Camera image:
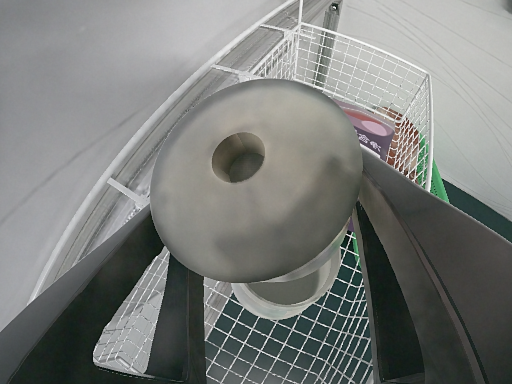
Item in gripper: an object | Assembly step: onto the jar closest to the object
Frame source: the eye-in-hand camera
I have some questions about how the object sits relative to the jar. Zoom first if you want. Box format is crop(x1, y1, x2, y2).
crop(140, 124, 400, 384)
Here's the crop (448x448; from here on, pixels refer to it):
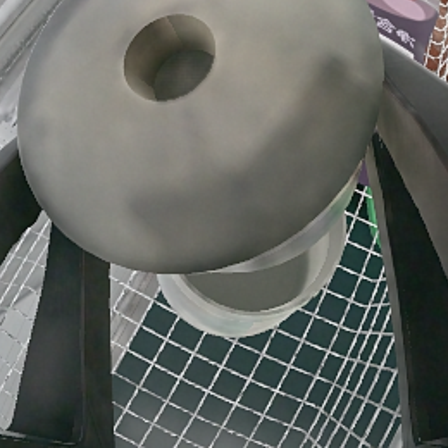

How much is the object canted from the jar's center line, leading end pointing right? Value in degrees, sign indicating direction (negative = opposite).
14

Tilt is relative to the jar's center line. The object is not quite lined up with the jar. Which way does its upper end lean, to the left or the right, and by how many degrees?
To the left, 14°

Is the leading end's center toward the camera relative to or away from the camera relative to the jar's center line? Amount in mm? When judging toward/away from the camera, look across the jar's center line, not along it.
8 mm away

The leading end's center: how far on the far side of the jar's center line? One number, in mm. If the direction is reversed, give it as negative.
8
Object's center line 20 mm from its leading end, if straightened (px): (242, 93)

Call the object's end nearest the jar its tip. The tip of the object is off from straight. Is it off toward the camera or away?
away

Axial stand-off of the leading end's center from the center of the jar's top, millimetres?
Unclear from nearly end-on: roughly 21 to 32 mm. A side view would settle it.

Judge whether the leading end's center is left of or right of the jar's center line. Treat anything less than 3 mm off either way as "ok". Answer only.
Left

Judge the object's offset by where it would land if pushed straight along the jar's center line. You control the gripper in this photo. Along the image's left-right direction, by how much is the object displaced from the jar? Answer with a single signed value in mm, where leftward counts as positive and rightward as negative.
+10 mm
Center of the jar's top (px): (257, 222)
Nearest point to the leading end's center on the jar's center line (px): (271, 194)
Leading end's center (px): (234, 143)
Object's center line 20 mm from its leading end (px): (206, 105)
